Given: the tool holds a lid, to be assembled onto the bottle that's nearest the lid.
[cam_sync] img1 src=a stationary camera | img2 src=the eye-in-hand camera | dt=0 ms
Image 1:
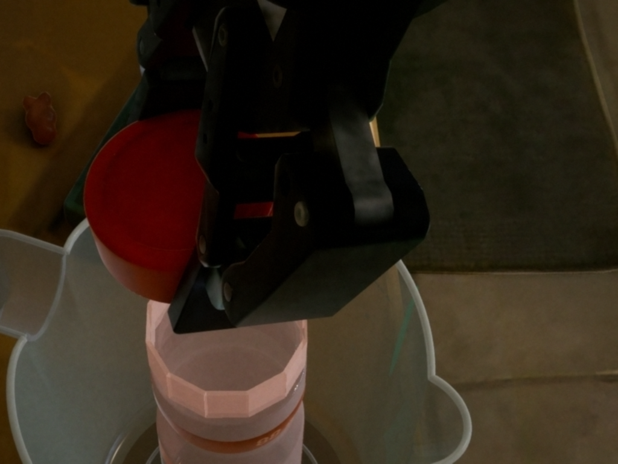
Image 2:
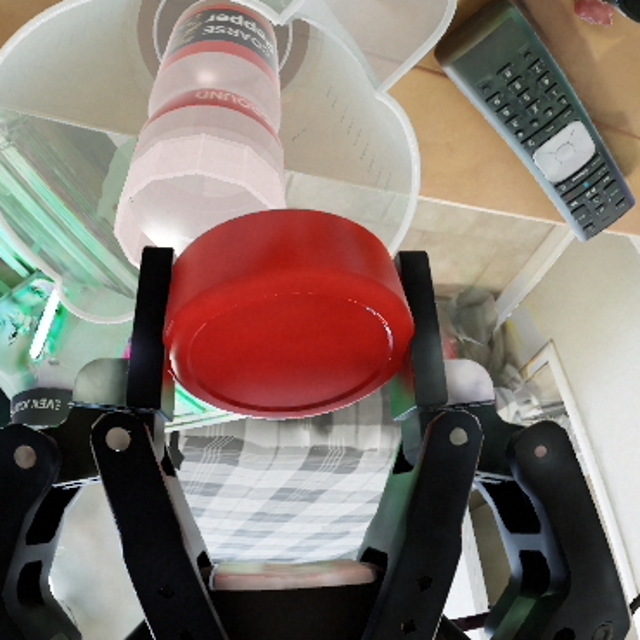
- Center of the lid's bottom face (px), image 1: [190, 223]
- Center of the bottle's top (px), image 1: [226, 321]
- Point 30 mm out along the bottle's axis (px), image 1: [225, 269]
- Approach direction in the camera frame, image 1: [-0.04, 0.54, 0.84]
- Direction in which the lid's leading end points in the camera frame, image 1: [0.06, 0.54, 0.84]
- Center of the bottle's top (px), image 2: [199, 238]
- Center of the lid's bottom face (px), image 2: [282, 296]
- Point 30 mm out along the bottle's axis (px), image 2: [189, 329]
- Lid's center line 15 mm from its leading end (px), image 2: [287, 345]
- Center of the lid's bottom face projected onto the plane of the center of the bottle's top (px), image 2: [279, 230]
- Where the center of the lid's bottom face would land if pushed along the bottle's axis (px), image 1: [193, 263]
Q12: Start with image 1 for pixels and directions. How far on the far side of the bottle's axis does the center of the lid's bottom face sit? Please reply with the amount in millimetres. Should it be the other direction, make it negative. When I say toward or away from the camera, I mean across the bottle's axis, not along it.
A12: 20.4
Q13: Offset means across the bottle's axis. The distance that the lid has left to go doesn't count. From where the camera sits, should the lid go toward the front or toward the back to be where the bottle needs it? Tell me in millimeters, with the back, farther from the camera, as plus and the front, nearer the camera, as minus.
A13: -20.4 mm
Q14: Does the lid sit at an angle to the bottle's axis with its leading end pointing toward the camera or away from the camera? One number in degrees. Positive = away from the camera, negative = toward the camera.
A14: -1
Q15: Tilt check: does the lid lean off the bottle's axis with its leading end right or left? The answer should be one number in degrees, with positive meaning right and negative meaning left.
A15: 5
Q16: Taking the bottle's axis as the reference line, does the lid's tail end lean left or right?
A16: Left
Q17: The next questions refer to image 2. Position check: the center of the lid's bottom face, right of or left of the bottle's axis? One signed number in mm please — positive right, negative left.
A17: 21.7
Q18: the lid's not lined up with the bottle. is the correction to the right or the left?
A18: to the left
